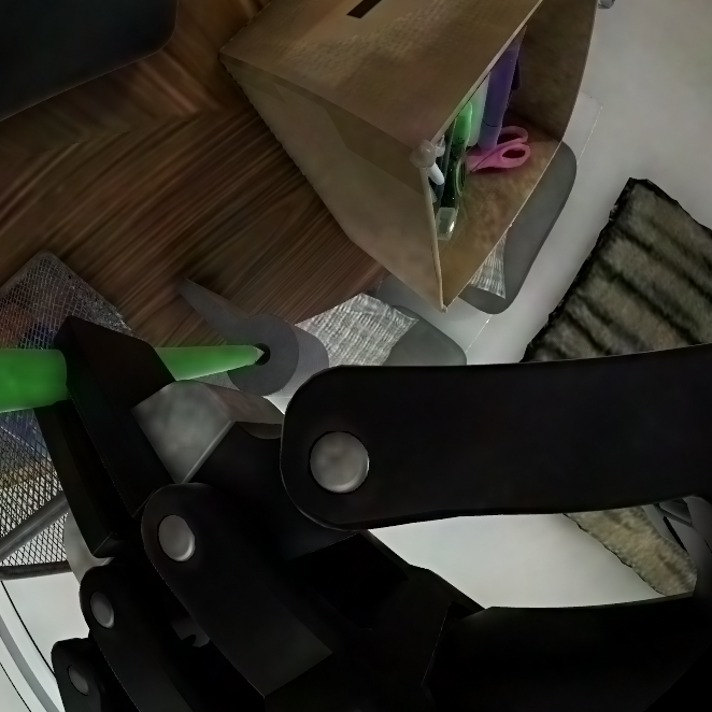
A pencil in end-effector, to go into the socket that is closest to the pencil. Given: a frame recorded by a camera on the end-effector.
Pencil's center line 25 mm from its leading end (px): (248, 354)
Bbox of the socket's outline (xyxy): [249, 342, 270, 365]

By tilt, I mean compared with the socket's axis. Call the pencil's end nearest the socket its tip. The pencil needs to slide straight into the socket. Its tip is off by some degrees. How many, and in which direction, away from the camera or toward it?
12.2 degrees, away from the camera.

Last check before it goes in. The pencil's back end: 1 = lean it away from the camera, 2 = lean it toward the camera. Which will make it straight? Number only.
1
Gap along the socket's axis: 2.6 mm
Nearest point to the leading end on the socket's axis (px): (257, 353)
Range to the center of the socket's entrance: 19.8 cm

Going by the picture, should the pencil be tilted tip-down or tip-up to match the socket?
tip-down

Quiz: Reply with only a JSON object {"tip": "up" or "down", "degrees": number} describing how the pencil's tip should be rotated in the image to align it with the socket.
{"tip": "down", "degrees": 6.4}
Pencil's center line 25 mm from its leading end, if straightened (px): (238, 345)
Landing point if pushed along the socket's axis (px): (265, 353)

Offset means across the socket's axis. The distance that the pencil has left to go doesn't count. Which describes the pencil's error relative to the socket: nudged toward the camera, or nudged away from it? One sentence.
It's nudged toward the camera.

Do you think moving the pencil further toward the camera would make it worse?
Yes
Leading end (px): (262, 352)
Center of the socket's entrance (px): (260, 354)
